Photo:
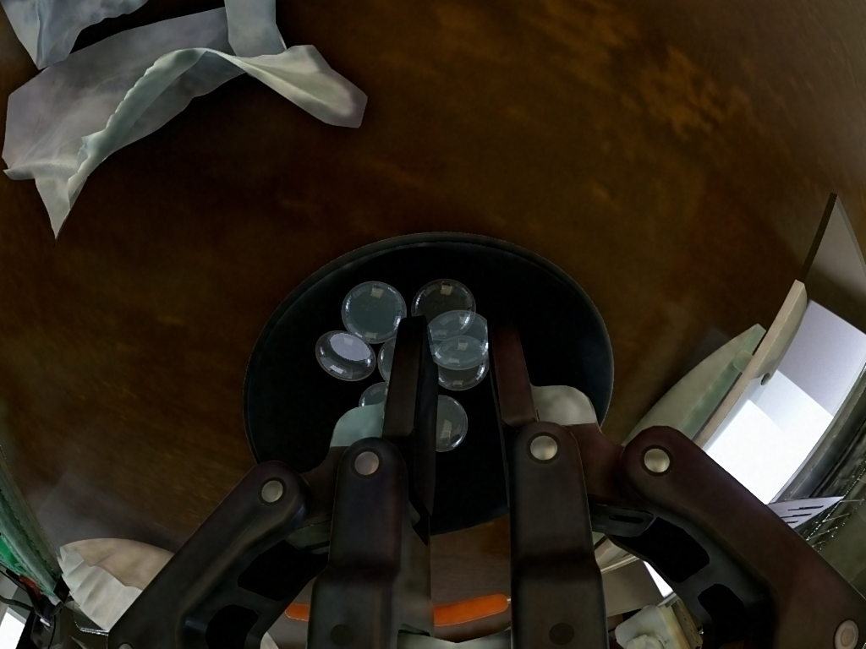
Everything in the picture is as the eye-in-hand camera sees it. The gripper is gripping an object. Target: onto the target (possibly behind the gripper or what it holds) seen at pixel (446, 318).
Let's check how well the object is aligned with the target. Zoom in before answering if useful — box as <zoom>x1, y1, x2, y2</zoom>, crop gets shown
<zoom>420, 290, 520, 390</zoom>
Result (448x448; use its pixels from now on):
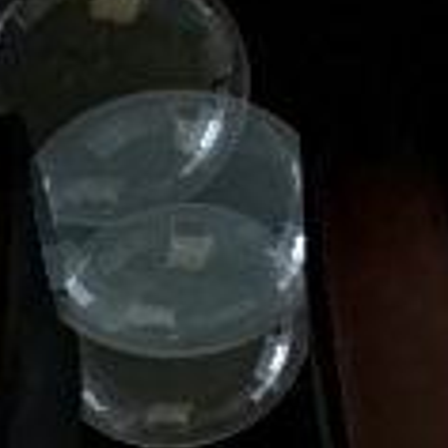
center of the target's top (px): (117, 125)
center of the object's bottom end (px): (173, 189)
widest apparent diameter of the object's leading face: 295 px
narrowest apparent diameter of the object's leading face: 220 px
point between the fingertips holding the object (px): (175, 217)
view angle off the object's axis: 41°
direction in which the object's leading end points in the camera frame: [0.03, -0.65, 0.76]
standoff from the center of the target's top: 4.6 mm
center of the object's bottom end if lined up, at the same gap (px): (128, 156)
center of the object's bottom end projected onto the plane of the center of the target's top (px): (161, 158)
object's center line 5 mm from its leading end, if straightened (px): (188, 226)
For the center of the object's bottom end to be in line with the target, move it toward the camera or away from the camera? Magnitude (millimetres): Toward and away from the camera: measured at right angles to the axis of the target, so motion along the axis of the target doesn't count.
toward, 3.2 mm
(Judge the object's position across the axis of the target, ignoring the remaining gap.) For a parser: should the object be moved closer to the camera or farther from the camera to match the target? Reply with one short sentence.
It should be moved closer to the camera.
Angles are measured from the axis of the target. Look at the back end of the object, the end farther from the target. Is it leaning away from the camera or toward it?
Away
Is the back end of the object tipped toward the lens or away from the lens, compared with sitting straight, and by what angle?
Away from the lens, 12°
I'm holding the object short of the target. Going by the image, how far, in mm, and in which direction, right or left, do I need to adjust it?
1.9 mm, left
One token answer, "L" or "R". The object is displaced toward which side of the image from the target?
R
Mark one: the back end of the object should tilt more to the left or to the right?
right
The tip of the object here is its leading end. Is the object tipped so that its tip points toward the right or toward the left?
Its tip points toward the right.
